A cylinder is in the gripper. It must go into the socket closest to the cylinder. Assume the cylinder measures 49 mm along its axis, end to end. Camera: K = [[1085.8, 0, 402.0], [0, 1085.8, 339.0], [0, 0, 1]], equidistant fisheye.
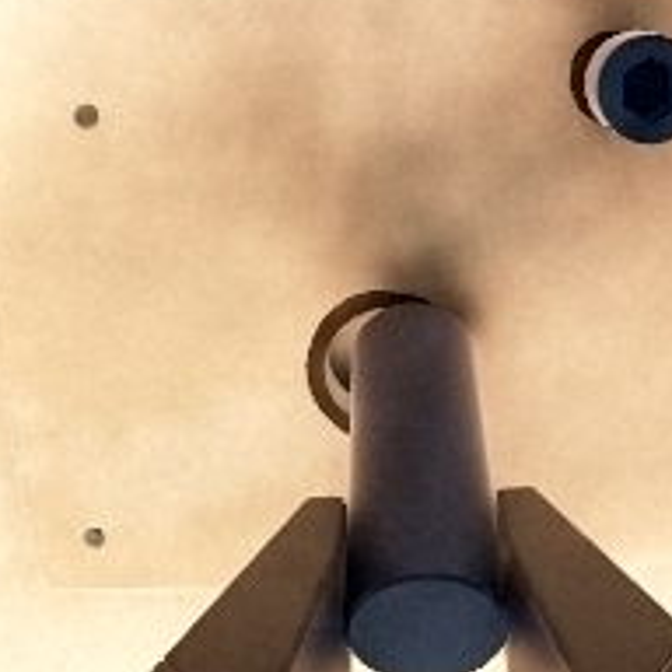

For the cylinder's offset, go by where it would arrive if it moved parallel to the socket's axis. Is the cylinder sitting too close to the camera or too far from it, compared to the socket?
Too close

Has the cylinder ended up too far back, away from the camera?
No

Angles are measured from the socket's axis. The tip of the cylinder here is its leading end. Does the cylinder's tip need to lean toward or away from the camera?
It needs to lean away from the camera.

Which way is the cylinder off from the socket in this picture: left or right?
right

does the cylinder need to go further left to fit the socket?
yes

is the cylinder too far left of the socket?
no
